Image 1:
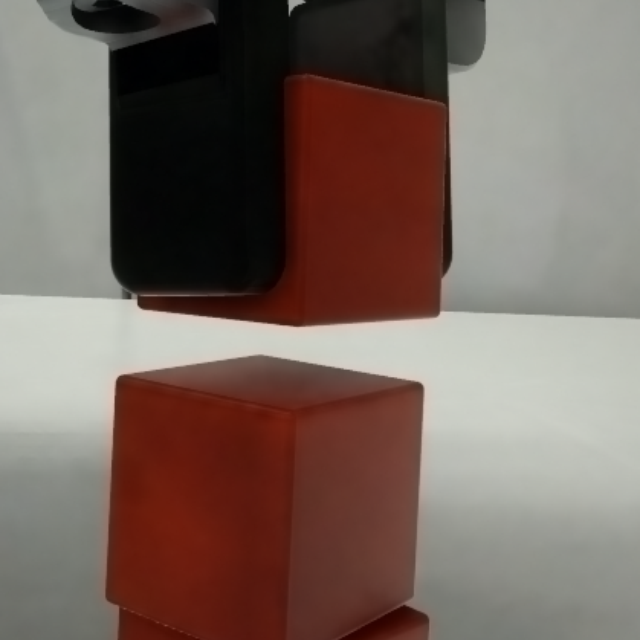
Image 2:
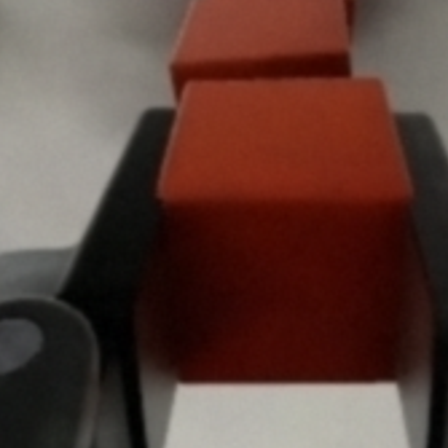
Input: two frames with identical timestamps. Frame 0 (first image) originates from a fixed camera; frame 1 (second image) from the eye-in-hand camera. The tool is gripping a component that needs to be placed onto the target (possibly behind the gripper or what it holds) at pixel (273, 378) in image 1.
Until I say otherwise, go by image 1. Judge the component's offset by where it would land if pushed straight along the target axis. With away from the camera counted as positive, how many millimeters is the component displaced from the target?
2.5 mm
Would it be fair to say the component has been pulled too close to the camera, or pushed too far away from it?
pushed
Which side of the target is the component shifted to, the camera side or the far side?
The far side, 2.5 mm.
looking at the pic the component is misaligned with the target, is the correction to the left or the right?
to the left
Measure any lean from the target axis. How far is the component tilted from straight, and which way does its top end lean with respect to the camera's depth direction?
2 degrees, top end away from the camera
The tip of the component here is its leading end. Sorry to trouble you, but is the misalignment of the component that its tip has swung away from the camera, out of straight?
No
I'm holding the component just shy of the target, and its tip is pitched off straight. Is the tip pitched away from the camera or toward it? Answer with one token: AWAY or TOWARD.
TOWARD
